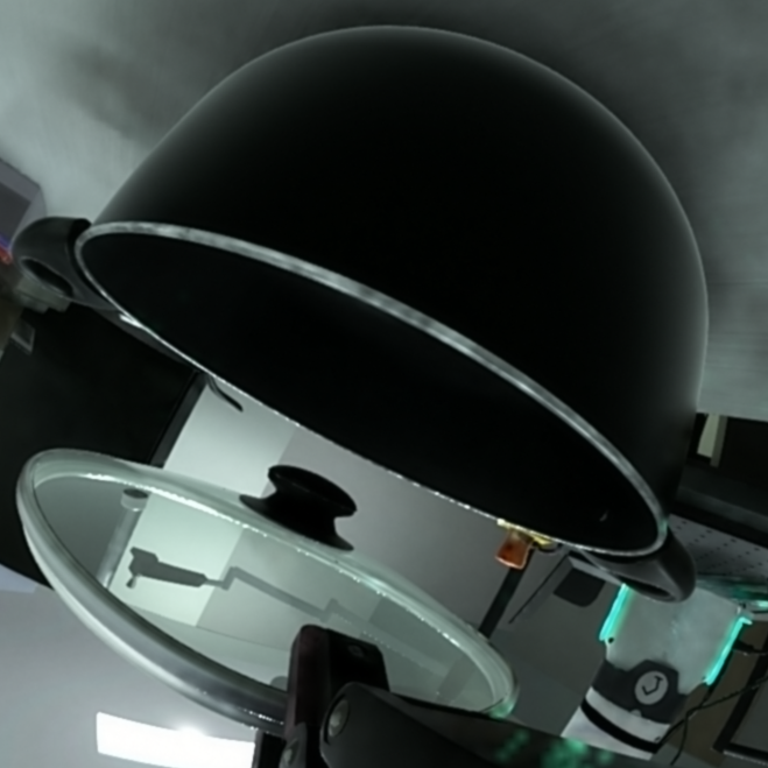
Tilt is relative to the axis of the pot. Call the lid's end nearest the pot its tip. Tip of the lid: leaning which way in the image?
Left
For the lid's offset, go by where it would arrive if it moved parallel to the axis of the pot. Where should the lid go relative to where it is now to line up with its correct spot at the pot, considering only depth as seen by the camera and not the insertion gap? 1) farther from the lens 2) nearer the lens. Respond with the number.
2
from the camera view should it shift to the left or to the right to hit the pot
to the right
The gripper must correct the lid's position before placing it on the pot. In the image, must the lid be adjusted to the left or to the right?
To the right
